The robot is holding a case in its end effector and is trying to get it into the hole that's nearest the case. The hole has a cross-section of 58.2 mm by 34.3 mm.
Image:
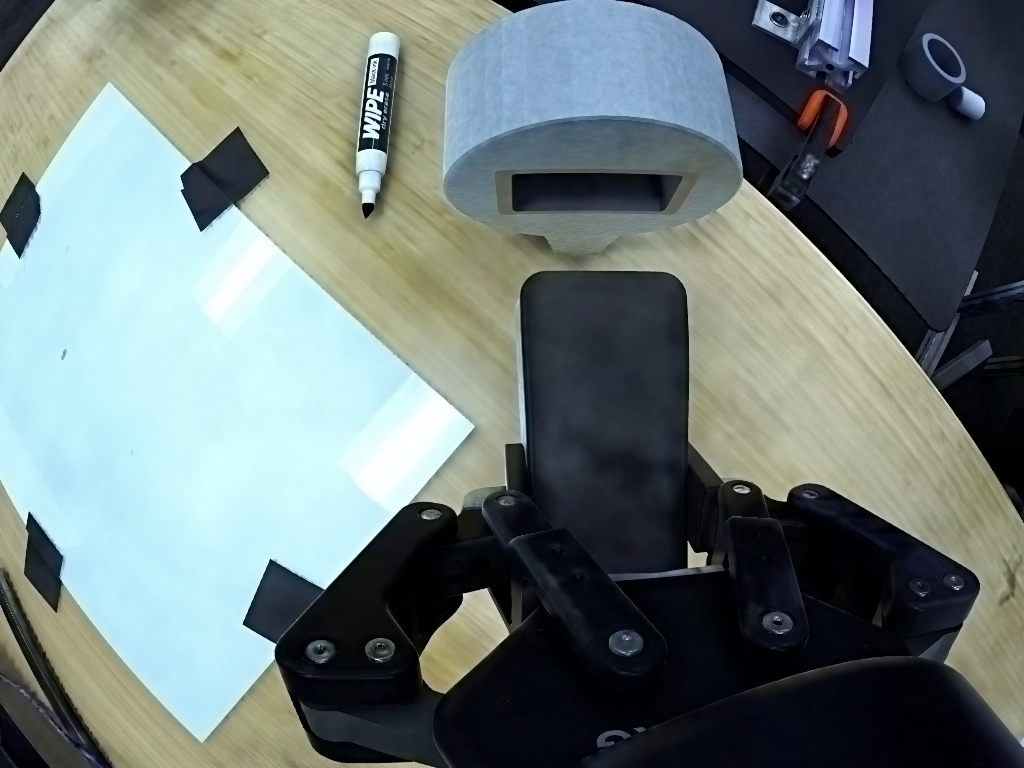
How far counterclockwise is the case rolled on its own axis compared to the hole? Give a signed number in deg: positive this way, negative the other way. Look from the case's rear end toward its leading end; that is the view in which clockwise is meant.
-3.2

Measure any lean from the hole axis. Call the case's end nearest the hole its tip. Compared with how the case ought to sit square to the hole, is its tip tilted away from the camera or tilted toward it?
Away from the camera

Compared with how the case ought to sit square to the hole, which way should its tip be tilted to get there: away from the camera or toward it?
Toward it

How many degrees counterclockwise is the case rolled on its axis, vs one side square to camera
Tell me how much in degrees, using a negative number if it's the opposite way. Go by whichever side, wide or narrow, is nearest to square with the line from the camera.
-10.5

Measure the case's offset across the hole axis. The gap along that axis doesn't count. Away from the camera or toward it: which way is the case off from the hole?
toward

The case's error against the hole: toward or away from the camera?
Toward

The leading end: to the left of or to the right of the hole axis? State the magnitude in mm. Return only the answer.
left, 0.4 mm

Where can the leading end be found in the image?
(597, 278)

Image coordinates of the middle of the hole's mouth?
(594, 193)

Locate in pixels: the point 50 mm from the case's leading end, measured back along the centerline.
(602, 434)

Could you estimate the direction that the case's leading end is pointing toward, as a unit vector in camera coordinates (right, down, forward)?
[-0.01, -1.00, 0.07]

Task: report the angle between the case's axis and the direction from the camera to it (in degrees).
74.8°

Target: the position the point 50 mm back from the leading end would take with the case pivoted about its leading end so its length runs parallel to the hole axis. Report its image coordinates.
(602, 434)

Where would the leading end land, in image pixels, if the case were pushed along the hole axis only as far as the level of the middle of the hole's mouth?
(592, 186)

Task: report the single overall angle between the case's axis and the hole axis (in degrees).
1.9°
